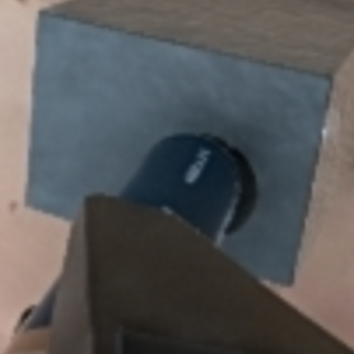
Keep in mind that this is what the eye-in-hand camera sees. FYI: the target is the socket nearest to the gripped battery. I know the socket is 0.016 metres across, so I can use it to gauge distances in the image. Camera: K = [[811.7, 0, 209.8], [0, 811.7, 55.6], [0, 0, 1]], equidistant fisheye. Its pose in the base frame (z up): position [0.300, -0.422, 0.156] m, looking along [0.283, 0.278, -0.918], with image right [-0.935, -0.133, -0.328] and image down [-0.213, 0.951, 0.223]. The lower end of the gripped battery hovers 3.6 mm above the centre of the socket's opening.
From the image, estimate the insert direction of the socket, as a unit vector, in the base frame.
[0.00, 0.00, -1.00]
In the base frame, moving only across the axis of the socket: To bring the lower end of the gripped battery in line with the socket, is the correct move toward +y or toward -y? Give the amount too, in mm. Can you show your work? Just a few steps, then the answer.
Move to the right ≈ 0.5 mm, along [-0.99, -0.14, 0.00]
Move toward the bottom of the picture ≈ 2.6 mm, along [-0.14, 0.99, 0.00]
y: 0.5 × -0.14 + 2.6 × 0.99 = 2.5 mm
So: 2.5 mm +y
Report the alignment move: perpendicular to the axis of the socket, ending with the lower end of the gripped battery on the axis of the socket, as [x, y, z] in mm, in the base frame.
[-0.9, 2.5, 0.0]
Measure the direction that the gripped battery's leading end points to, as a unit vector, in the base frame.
[0.11, -0.06, -0.99]
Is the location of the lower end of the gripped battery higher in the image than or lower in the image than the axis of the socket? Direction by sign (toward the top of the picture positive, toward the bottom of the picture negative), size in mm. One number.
2.6
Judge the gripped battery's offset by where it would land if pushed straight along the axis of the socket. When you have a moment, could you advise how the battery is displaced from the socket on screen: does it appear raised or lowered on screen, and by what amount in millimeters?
Raised, 2.6 mm
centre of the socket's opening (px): (204, 186)
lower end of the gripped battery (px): (191, 178)
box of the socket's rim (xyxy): [152, 133, 257, 237]
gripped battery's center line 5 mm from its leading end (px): (182, 194)
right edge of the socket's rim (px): (257, 193)
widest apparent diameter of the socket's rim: 111 px
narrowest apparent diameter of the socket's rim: 96 px
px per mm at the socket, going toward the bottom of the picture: 6.4
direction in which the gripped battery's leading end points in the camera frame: [0.23, -0.30, 0.93]
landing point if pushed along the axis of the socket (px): (200, 169)
